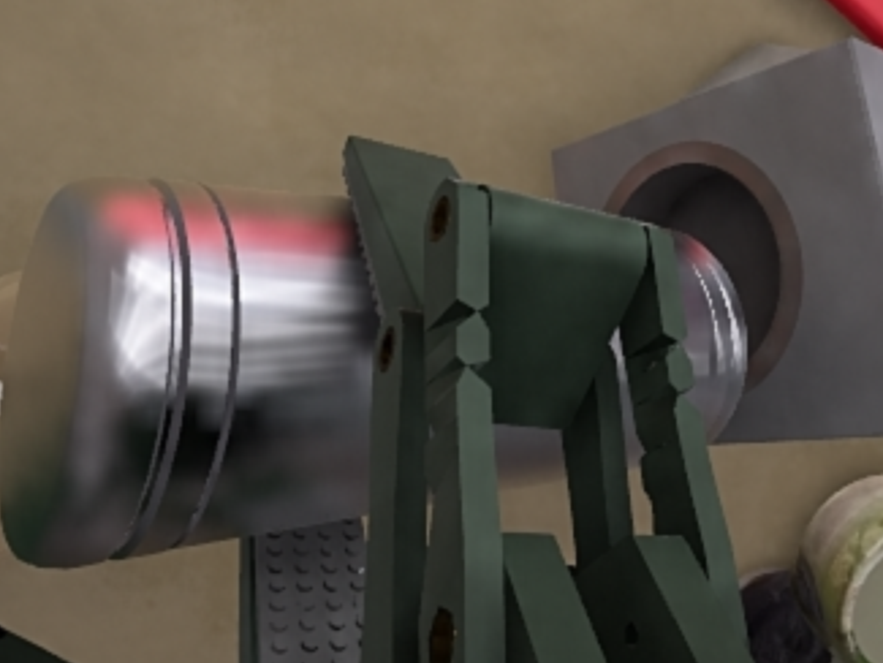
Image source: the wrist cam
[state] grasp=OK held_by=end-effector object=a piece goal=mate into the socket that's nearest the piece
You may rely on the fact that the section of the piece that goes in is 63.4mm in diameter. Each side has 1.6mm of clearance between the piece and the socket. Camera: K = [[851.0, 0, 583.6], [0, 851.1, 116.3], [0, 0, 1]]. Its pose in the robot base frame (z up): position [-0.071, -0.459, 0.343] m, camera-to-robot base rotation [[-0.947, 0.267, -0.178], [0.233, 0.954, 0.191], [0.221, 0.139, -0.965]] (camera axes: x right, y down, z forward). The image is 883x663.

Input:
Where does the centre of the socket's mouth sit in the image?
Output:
(685, 270)
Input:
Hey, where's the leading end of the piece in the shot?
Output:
(662, 340)
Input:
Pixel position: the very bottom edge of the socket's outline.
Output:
(690, 383)
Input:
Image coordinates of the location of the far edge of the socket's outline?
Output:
(605, 274)
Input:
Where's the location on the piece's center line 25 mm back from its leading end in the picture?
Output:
(597, 342)
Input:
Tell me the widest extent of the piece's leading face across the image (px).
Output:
225 px
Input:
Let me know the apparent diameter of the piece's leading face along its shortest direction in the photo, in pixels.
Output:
161 px
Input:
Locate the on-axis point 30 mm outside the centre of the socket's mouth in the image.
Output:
(621, 268)
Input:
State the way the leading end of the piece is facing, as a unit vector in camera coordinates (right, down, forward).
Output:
[0.74, 0.15, 0.66]
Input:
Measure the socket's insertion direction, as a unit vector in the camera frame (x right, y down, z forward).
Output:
[0.69, 0.14, 0.71]
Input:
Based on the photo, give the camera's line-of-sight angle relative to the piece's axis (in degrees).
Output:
43°
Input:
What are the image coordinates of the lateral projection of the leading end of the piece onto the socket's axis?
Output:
(645, 269)
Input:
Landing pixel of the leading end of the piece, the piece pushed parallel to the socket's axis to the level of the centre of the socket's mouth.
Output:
(702, 338)
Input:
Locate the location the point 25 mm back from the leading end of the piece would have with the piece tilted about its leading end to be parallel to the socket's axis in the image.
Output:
(602, 344)
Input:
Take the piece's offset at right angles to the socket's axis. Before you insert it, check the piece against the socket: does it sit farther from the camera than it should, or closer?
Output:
Closer
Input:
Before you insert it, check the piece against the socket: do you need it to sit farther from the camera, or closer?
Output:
Farther
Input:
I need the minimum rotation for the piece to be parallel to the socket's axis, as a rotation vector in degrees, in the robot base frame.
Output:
[-2, -4, -1]
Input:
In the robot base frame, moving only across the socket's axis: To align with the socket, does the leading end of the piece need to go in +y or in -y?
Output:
-y
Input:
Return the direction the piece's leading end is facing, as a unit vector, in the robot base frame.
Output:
[-0.78, 0.44, -0.45]
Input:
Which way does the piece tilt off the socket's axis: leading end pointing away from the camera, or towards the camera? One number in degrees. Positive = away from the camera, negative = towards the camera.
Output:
-4
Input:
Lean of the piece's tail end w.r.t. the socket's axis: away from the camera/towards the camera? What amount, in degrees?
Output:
away, 4°
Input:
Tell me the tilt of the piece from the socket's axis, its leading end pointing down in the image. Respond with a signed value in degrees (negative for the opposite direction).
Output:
+1
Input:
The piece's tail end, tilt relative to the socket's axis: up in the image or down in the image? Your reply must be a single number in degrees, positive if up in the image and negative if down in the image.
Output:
+1
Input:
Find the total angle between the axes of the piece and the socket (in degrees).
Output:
4°
